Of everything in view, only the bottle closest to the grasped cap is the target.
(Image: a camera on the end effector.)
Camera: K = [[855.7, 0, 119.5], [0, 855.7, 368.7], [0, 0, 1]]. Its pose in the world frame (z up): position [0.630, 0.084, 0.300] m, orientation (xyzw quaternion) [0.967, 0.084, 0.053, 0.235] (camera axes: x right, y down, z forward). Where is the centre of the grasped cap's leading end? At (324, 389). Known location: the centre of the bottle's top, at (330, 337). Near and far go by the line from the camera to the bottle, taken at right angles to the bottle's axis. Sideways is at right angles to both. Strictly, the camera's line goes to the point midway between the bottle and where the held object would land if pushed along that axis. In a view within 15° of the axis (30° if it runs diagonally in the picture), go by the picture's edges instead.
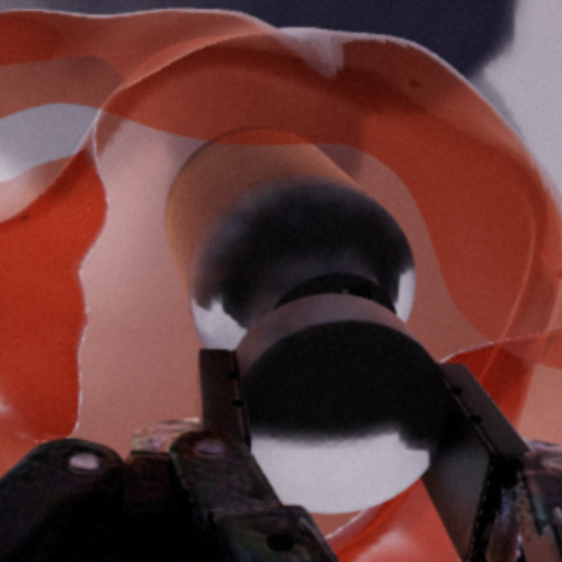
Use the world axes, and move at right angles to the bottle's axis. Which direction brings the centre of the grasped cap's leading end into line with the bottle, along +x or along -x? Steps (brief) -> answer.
Move right ≈ 6.5 mm, along [0.72, 0.69, 0.00]
Move to the far side ≈ 6.0 mm, along [0.69, -0.72, 0.00]
x: 6.5 × 0.72 + 6.0 × 0.69 = 8.8 mm
=> +x

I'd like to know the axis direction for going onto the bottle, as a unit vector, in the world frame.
[0.00, 0.00, -1.00]

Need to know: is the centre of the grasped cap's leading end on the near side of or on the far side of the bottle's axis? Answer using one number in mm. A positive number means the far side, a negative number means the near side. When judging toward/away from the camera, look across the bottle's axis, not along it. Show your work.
Leading end at (324, 389), bottle at (330, 337)
Gap along the axis ≈ 26.0 mm
Pushed straight on, it lands at (292, 332)
Its miss has a component of 23.3 px to the near side
Scale that way ≈ 3.9 px/mm
Offset = 23.3 / 3.9 = 6.0 mm
=> -6.0

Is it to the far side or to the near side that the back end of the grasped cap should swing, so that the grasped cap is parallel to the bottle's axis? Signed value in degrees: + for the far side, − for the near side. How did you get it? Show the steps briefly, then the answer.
If it were straight, the grasped cap would be seen about 33° from end-on
It's seen about 27° from end-on
Its back end leans 33 - 27 = 6° to the near side, so its leading end points to the far side
=> 6

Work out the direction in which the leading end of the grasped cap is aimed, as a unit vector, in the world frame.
[0.12, -0.06, -0.99]

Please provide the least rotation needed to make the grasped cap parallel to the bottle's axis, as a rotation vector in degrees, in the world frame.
[3, 7, 0]

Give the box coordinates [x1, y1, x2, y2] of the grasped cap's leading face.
[223, 293, 426, 476]

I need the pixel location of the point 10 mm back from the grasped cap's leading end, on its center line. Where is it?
(334, 411)

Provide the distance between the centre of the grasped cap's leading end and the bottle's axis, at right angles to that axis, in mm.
8.8
